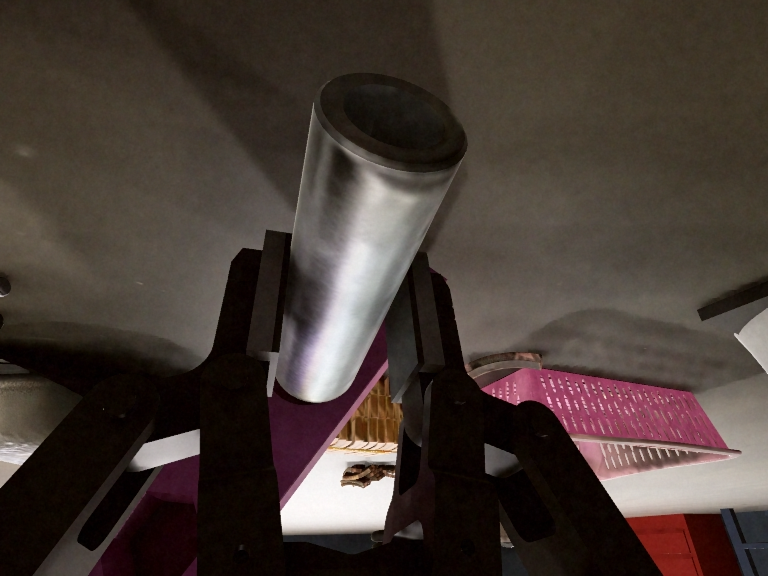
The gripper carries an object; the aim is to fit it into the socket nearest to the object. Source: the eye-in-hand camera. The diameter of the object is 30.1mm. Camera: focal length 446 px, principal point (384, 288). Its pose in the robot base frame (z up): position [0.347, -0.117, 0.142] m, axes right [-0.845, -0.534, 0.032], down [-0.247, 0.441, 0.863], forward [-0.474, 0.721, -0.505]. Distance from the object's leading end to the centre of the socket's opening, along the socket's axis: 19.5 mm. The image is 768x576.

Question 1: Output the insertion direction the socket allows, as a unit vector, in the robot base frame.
[-0.35, 0.94, 0.00]
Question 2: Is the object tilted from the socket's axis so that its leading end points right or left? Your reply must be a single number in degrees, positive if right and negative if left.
-3
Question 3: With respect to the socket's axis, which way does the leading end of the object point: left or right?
Left
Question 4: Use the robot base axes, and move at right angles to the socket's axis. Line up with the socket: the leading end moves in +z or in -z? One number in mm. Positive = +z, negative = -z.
-6.7
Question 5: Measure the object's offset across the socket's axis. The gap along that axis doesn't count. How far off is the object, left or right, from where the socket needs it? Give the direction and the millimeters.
3.2 mm right
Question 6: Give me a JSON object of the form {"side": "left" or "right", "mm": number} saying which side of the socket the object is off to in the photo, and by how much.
{"side": "right", "mm": 3.2}
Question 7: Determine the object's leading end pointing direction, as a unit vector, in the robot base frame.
[-0.28, 0.95, 0.12]
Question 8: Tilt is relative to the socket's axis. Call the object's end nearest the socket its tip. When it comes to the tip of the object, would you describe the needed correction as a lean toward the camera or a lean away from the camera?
Away
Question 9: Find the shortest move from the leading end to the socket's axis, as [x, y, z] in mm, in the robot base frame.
[2.2, 0.8, -6.7]
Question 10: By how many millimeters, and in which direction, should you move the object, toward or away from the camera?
6.4 mm away from the camera
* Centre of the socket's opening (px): (306, 364)
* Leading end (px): (315, 363)
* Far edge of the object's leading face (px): (321, 328)
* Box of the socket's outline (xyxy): [264, 328, 346, 405]
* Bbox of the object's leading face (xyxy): [272, 328, 356, 403]
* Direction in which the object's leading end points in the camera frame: [-0.26, 0.59, 0.76]
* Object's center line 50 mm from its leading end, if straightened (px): (329, 297)
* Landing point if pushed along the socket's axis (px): (311, 381)
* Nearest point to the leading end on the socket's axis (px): (309, 346)
